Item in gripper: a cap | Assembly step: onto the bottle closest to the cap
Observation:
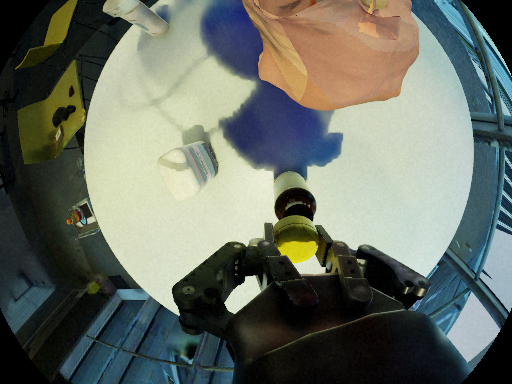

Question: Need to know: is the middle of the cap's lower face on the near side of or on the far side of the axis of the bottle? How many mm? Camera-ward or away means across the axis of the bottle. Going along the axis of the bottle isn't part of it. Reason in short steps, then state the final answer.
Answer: Leading end at (293, 234), bottle at (298, 218)
Gap along the axis ≈ 33.7 mm
Pushed straight on, it lands at (290, 216)
Its miss has a component of 3.4 px to the near side
Scale that way ≈ 0.86 px/mm
Offset = 3.4 / 0.86 = 4.0 mm
Final answer: Near side, 4.0 mm
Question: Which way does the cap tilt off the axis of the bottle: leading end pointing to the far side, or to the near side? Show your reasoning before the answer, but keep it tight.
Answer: If it were straight, the cap would be seen about 33° from end-on
It's seen about 39° from end-on
Its tail end leans 39 - 33 = 6° to the far side, so its leading end points to the near side
Final answer: Near side
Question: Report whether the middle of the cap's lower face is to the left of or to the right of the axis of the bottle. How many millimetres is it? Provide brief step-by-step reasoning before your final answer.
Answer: Leading end at (293, 234), bottle at (298, 218)
Gap along the axis ≈ 33.7 mm
Pushed straight on, it lands at (290, 216)
Its miss has a component of 7.7 px left
Scale that way ≈ 0.98 px/mm
Offset = 7.7 / 0.98 = 7.9 mm
Final answer: Left, 7.9 mm
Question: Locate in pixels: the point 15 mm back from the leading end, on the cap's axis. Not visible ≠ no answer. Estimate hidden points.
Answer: (295, 245)
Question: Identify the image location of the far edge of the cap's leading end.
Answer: (297, 250)
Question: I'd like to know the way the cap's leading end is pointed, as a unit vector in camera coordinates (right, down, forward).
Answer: [0.05, -0.44, 0.90]
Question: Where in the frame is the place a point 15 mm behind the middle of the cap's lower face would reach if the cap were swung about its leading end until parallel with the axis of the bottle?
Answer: (295, 244)
